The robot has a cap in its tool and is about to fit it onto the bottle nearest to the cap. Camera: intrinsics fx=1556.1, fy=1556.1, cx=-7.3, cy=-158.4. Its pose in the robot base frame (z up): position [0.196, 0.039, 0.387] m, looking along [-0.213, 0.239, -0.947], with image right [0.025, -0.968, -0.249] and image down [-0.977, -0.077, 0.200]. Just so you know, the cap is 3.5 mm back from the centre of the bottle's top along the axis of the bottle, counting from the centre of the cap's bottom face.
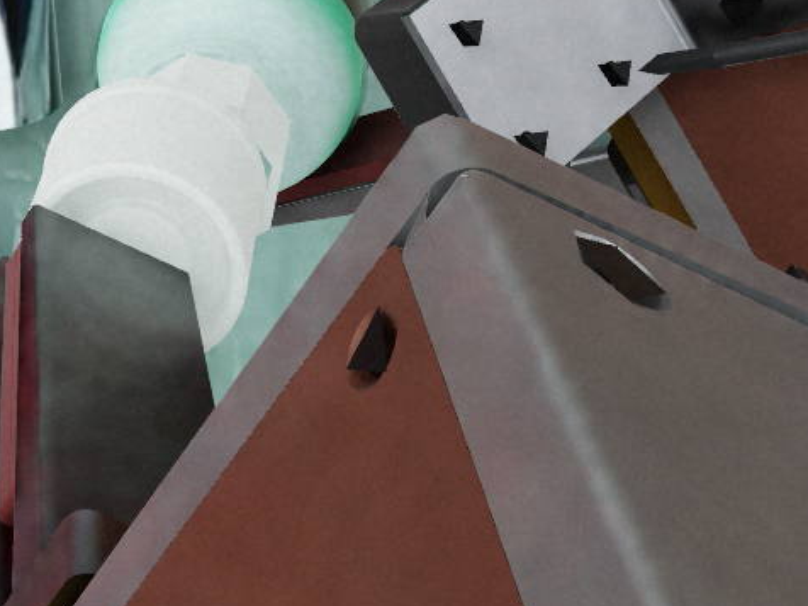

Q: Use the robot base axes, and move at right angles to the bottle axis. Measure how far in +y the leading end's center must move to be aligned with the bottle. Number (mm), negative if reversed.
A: -4.9
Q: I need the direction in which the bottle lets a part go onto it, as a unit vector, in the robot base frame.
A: [0.00, 0.00, -1.00]
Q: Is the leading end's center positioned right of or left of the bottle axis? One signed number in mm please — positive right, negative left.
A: -5.0
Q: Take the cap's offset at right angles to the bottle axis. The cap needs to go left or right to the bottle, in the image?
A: Right
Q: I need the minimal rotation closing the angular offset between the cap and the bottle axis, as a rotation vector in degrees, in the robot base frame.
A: [-2, 3, 0]
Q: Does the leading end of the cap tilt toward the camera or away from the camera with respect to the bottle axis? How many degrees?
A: toward, 3°
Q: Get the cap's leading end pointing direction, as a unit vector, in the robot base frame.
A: [0.06, 0.03, -1.00]
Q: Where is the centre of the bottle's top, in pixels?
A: [192, 176]
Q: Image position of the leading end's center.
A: [155, 175]
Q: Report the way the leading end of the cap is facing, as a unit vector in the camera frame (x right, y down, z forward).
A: [0.22, -0.26, 0.94]
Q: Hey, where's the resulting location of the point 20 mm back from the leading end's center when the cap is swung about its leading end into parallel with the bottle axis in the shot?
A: [132, 237]
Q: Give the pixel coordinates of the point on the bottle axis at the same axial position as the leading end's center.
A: [189, 186]
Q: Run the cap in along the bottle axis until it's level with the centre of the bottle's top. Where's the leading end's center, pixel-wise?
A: [159, 165]
